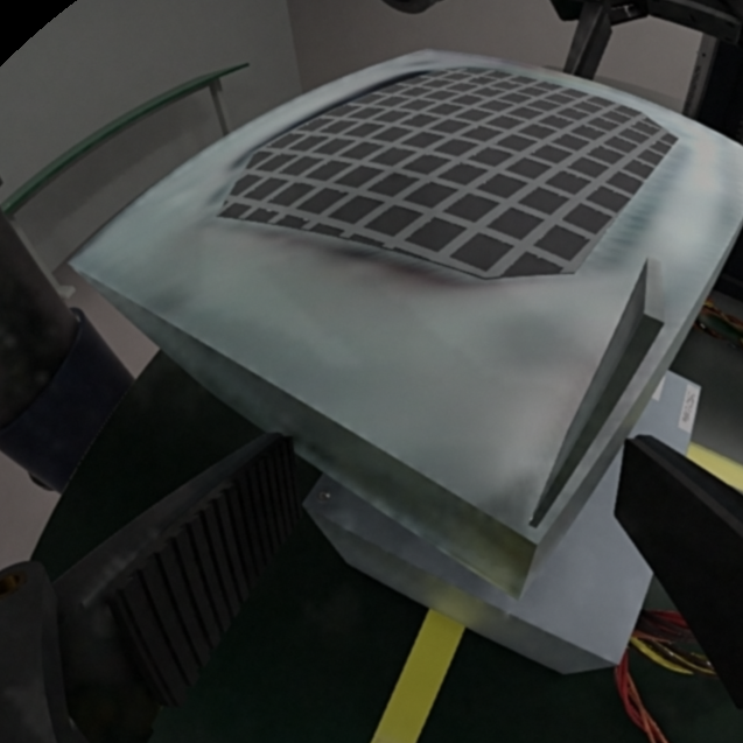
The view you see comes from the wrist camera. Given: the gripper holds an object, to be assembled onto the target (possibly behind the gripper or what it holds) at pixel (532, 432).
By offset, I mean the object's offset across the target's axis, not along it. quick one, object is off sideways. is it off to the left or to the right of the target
to the left
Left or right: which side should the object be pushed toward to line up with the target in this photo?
right
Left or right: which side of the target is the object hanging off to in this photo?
left
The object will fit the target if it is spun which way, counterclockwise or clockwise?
counterclockwise
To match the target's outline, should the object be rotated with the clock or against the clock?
against
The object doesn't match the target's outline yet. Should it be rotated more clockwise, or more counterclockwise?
It should be rotated more counterclockwise.
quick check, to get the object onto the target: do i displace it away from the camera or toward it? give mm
toward the camera, 19 mm
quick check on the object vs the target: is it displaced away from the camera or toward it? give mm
away from the camera, 19 mm
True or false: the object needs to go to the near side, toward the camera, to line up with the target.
True
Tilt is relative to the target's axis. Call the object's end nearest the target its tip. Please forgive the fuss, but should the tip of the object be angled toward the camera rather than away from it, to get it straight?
Yes
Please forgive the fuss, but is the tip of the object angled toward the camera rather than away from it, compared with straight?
No
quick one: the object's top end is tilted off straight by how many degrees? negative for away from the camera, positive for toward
+6°
